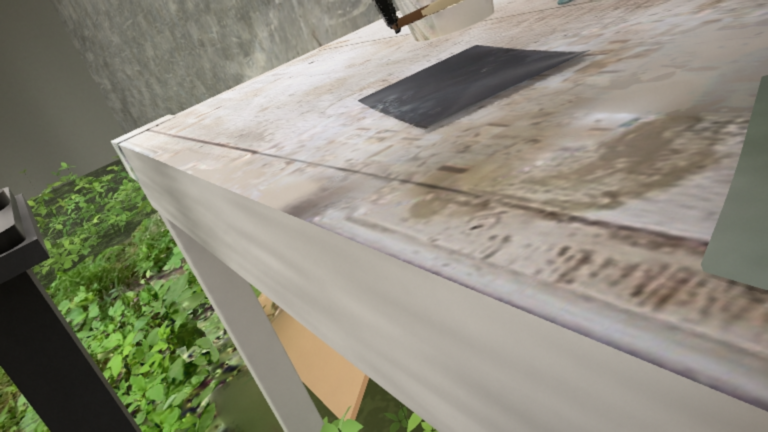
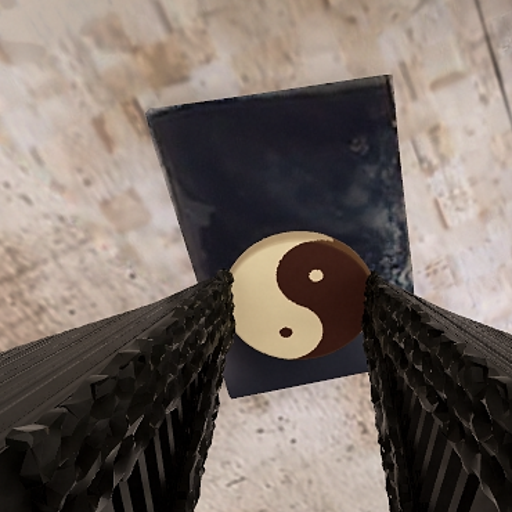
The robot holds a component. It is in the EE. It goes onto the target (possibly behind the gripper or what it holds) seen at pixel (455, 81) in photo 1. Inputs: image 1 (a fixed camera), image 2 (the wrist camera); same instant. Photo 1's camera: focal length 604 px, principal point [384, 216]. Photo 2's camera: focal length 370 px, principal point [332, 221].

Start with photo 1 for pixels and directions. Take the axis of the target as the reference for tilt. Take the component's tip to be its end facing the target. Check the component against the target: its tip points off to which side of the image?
Right
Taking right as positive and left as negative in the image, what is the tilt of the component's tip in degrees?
2°
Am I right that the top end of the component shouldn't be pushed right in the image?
No
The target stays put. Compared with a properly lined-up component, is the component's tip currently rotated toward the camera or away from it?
The tip is rotated 7° toward the camera.
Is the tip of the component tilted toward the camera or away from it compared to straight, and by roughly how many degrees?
Toward the camera, 7°
